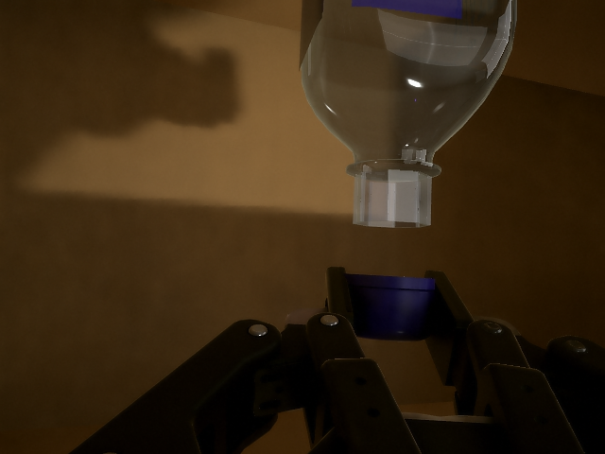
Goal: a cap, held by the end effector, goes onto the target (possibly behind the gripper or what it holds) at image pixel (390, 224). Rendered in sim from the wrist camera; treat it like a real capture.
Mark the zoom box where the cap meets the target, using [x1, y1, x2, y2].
[280, 170, 490, 380]
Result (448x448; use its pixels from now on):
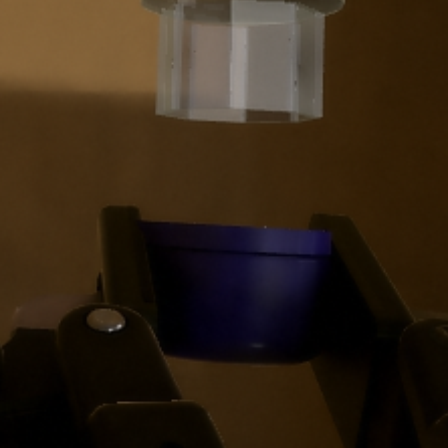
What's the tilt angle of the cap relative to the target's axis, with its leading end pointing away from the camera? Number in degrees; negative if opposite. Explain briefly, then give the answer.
If it were straight, the cap would be seen about 91° from end-on
It's seen about 90° from end-on
Its tail end leans 91 - 90 = 1° nearer to the camera, so its leading end points further from the camera
Answer: 1
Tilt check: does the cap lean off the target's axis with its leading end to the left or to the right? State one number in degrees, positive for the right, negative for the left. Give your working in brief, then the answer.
Leading end at [230, 225]
20 mm back along its center line: [225, 354]
If it were straight, that would be at [227, 353]
The difference has a component of 1.4 px to the left
At about 6.5 px/mm, that's 1.4 / 6.5 = 0.2 mm
Its tail end leans asin(0.2 / 20) = 1° that way, so its leading end points to the right
Answer: 1
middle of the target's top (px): [237, 116]
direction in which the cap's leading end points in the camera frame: [0.06, -0.99, 0.09]
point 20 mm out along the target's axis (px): [233, 243]
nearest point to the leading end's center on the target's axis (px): [233, 226]
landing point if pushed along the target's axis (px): [234, 117]
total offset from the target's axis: 2.1 mm
